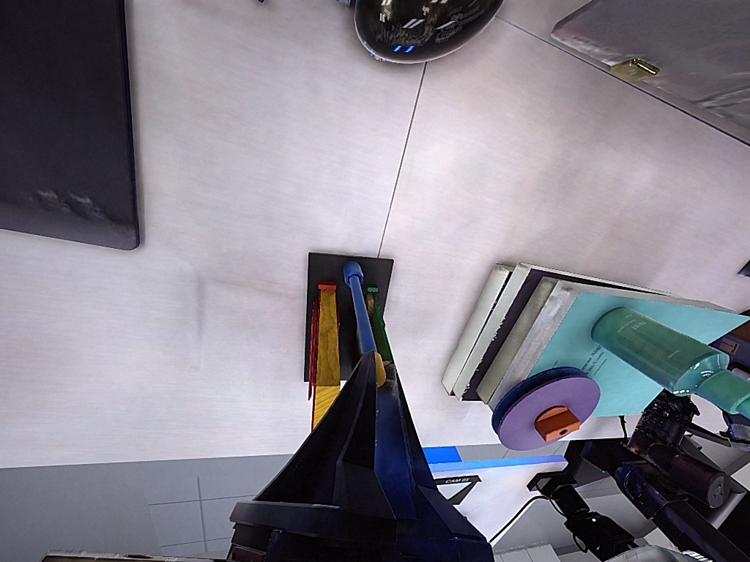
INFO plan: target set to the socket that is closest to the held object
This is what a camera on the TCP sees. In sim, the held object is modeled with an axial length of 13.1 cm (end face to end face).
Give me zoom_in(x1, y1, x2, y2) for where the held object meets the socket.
zoom_in(310, 220, 410, 320)
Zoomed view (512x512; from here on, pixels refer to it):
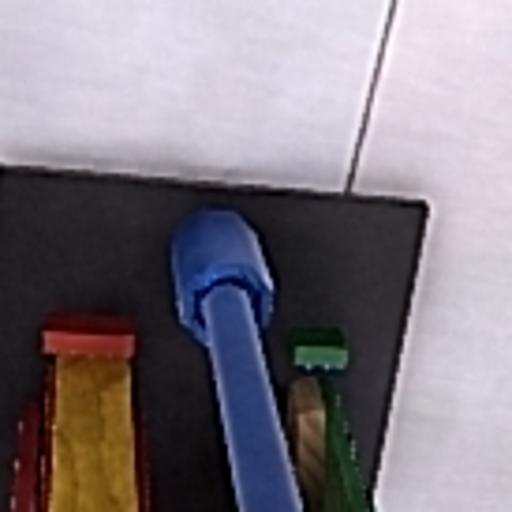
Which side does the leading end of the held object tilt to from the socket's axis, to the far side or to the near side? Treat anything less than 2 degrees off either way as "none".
none
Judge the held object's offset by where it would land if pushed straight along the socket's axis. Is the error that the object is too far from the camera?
No
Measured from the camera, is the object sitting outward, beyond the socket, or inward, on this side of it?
Inward
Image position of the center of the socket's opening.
[227, 306]
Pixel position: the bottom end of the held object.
[224, 298]
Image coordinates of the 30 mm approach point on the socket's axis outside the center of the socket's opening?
[244, 378]
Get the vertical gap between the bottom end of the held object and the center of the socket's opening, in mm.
0.3 mm
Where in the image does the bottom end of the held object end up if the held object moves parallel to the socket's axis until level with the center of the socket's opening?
[224, 298]
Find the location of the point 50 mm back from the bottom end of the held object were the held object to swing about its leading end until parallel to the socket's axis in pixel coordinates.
[254, 428]
